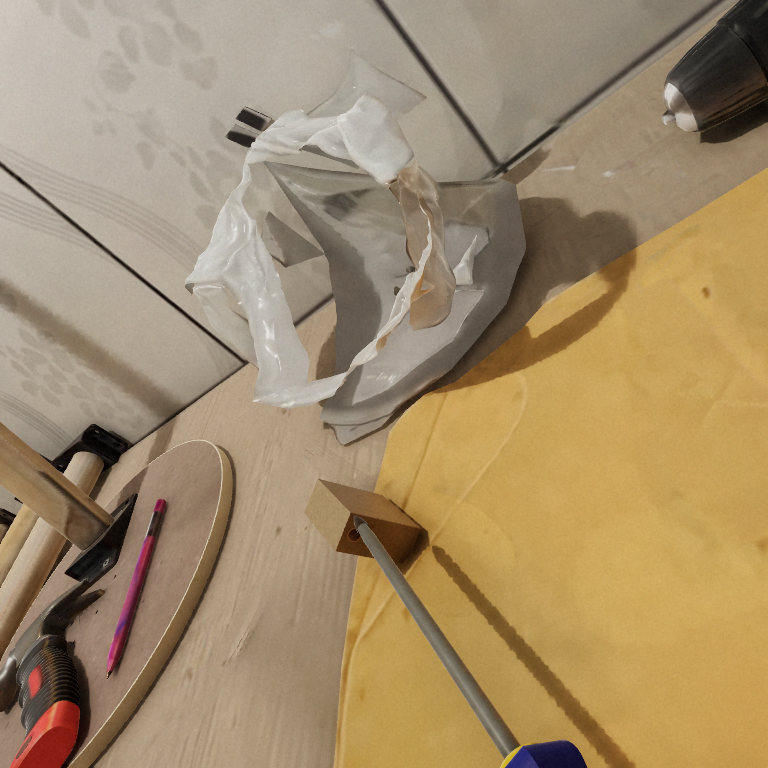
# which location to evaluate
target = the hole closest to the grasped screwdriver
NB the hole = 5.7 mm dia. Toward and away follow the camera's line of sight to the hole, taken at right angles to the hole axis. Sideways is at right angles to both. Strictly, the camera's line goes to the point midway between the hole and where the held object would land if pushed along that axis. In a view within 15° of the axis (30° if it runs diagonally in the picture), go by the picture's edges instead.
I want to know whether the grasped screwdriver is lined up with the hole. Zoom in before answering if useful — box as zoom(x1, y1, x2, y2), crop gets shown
zoom(310, 470, 410, 570)
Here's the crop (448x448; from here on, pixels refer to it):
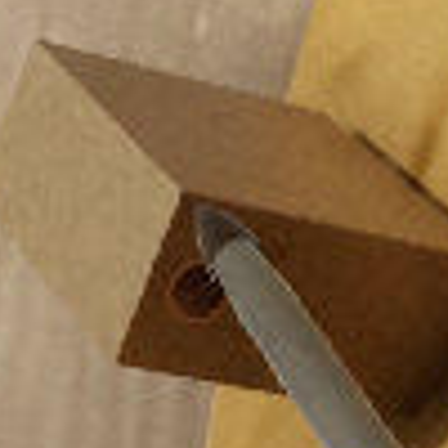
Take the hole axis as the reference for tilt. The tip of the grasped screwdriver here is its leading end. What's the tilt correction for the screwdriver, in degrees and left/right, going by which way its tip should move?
6° left
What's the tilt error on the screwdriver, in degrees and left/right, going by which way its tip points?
6° right
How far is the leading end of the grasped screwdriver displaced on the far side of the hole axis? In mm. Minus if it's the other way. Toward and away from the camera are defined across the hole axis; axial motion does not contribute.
-7.8
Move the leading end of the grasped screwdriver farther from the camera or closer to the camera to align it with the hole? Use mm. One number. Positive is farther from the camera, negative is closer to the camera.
7.8
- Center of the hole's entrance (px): (199, 290)
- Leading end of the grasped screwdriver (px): (202, 209)
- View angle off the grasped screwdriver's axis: 35°
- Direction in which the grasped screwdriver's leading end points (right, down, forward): [-0.36, -0.28, 0.89]
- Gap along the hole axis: 2.2 mm
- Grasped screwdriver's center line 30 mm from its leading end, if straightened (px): (349, 361)
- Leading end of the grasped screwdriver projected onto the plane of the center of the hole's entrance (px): (192, 200)
